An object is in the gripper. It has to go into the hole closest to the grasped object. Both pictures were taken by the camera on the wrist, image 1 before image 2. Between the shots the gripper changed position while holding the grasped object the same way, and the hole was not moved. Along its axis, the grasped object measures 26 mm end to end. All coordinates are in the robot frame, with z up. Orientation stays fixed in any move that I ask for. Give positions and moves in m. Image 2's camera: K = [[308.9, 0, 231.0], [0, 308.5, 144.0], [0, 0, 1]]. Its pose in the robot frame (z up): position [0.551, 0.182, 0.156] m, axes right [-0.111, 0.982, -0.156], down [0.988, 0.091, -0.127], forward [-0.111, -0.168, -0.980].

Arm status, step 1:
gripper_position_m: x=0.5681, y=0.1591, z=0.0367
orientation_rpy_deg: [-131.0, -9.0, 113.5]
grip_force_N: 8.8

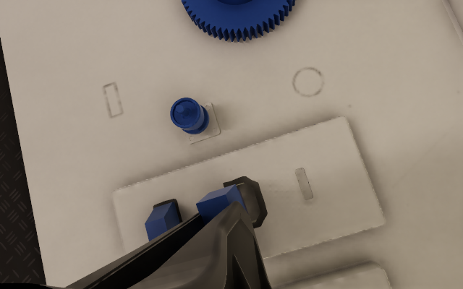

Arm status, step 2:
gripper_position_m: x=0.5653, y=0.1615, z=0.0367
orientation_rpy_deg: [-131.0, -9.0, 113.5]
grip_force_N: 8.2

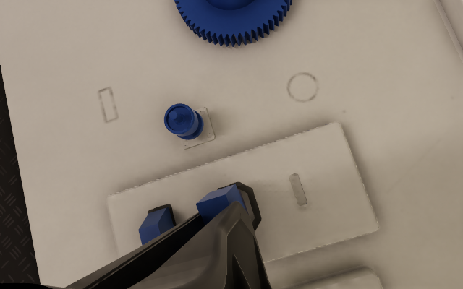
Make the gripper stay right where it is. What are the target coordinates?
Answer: x=0.5653, y=0.1615, z=0.0367
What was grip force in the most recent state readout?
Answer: 8.2 N
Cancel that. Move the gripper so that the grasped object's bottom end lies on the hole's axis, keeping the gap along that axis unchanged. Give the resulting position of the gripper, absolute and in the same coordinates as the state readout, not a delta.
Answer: x=0.5670, y=0.1630, z=0.0367
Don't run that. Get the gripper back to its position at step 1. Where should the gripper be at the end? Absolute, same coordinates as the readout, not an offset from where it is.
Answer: x=0.5681, y=0.1591, z=0.0367
